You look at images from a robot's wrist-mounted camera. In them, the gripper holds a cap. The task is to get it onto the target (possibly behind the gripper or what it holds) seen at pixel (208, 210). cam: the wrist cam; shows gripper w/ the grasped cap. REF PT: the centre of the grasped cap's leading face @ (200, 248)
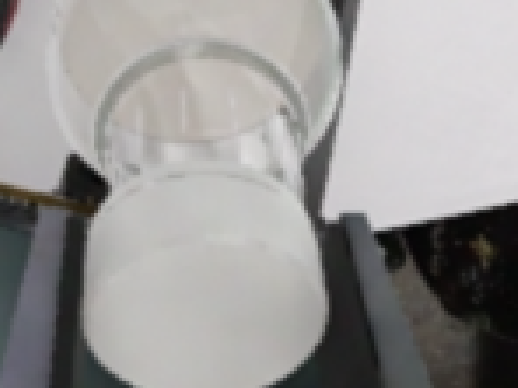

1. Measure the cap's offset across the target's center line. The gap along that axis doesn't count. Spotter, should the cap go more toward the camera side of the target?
Yes
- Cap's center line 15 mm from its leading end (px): (204, 312)
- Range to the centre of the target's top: 15.6 cm
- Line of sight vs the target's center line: 38.8°
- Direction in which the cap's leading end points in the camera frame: [-0.06, -0.52, 0.85]
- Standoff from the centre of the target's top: 3.2 mm
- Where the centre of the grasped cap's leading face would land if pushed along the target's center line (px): (199, 236)
